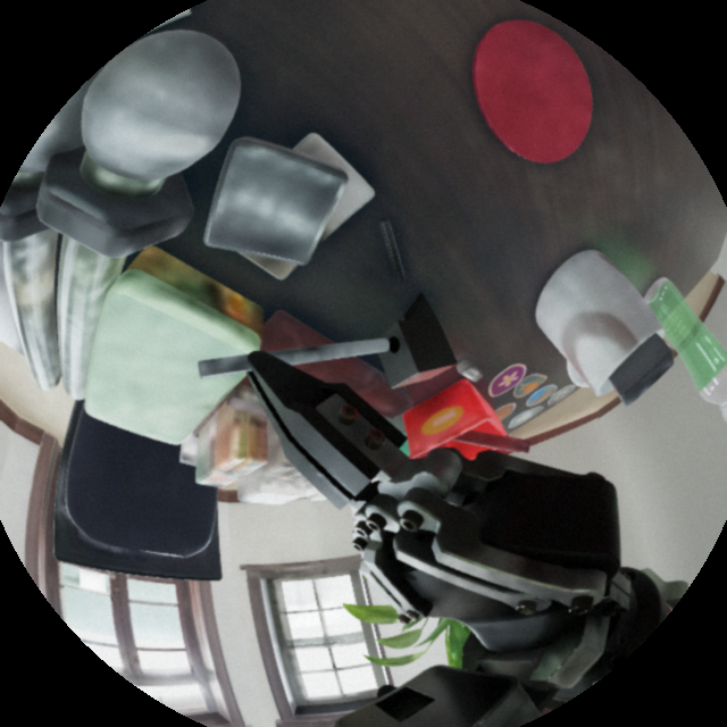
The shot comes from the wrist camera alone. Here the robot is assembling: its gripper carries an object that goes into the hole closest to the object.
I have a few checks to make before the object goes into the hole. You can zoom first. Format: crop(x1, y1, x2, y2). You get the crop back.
crop(310, 290, 430, 410)
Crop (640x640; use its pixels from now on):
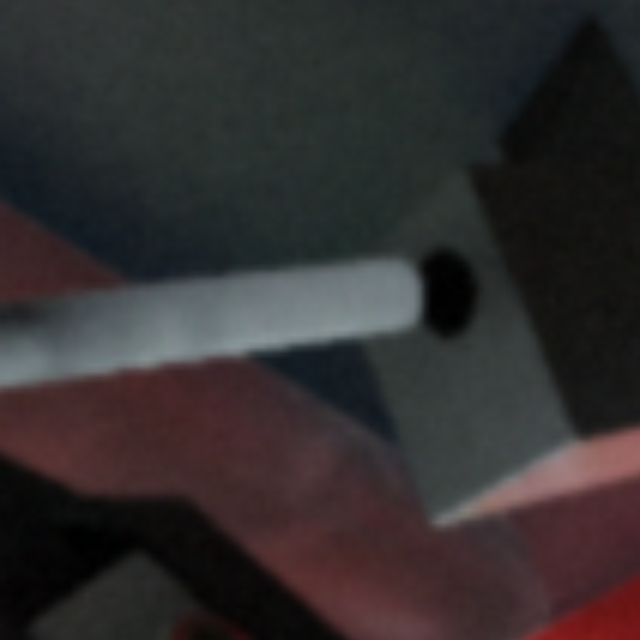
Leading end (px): [403, 293]
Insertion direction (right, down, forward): [0.81, -0.13, 0.57]
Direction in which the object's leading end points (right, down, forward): [0.81, -0.13, 0.58]
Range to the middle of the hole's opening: 14.0 cm
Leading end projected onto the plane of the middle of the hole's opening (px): [471, 285]
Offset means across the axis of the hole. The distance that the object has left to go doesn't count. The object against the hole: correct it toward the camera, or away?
away
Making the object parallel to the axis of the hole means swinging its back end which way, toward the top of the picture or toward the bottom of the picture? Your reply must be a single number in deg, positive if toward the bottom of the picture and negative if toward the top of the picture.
0
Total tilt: 0°
